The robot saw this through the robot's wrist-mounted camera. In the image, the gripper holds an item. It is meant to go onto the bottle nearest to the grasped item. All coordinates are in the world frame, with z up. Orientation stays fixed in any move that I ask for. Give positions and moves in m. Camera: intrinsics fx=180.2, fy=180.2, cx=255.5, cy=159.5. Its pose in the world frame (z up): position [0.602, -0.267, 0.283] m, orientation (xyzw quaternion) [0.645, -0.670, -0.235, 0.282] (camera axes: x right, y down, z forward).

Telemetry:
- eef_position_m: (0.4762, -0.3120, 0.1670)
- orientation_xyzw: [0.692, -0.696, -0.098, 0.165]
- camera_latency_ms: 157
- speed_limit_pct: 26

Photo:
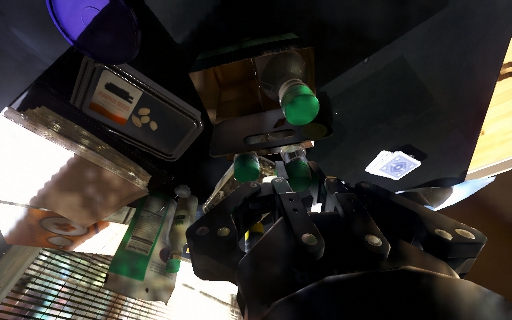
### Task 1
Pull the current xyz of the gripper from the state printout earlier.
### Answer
(0.4762, -0.3120, 0.1670)
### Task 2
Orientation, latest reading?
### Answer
[0.692, -0.696, -0.098, 0.165]
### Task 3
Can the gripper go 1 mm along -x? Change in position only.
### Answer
(-0.0010, 0.0000, 0.0000)
